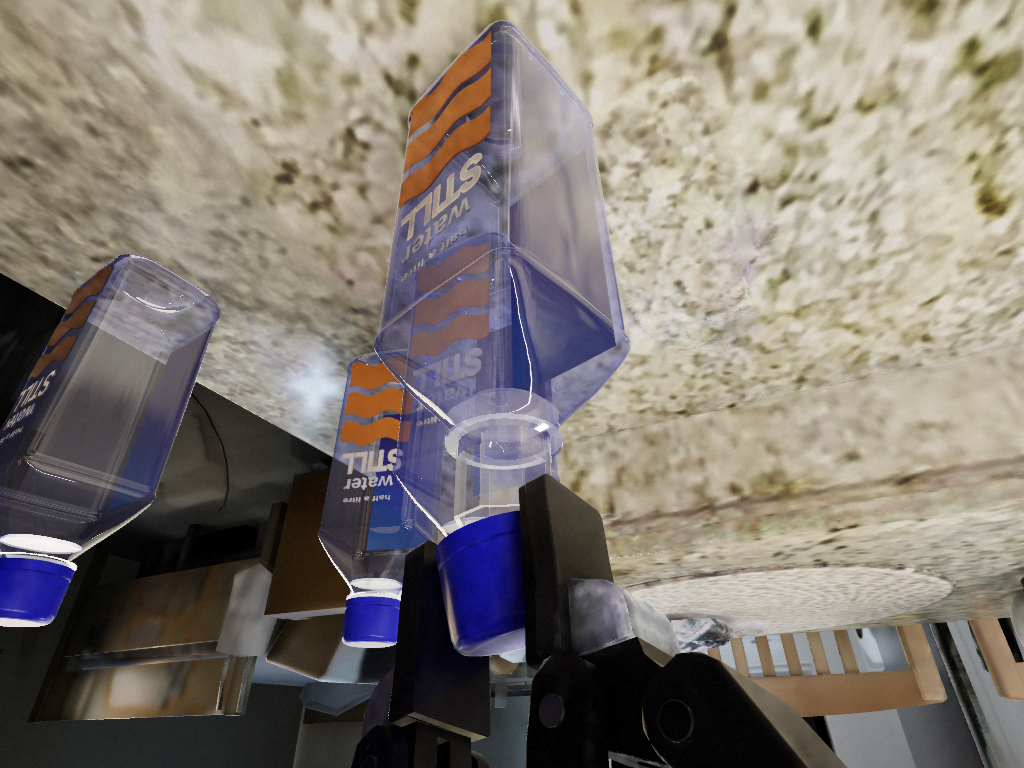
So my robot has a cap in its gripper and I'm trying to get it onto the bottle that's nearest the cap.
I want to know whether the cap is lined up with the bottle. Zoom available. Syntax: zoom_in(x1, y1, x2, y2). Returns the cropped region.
zoom_in(400, 430, 620, 650)
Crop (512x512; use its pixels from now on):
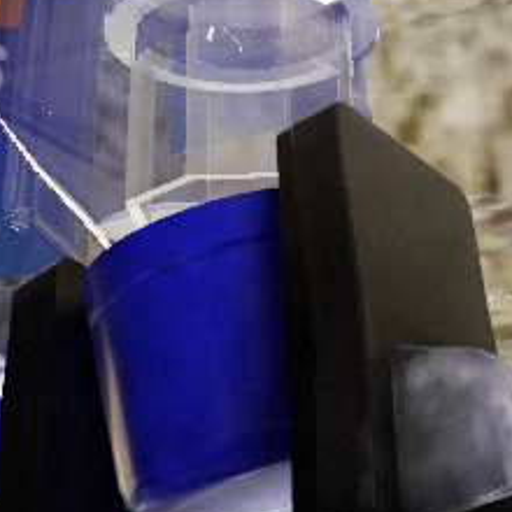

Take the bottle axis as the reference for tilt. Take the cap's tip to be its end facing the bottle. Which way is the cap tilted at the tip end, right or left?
Left

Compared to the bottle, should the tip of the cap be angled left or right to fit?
Right.

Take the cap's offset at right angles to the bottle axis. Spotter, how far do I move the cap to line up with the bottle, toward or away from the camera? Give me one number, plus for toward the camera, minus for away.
-5.2 mm

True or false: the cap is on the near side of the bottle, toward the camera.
True

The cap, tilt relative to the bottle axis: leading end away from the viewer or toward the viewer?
Away

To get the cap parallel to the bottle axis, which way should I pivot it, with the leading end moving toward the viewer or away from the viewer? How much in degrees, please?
1.9 degrees toward

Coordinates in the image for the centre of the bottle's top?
(244, 213)

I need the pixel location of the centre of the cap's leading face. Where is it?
(236, 251)

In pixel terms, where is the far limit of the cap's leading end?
(238, 298)

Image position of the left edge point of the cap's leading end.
(82, 288)

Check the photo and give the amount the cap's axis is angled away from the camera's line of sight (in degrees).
71.8

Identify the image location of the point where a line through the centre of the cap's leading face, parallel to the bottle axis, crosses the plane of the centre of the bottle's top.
(236, 197)

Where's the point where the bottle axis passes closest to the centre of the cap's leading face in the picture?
(244, 266)

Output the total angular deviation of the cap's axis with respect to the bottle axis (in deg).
12.9
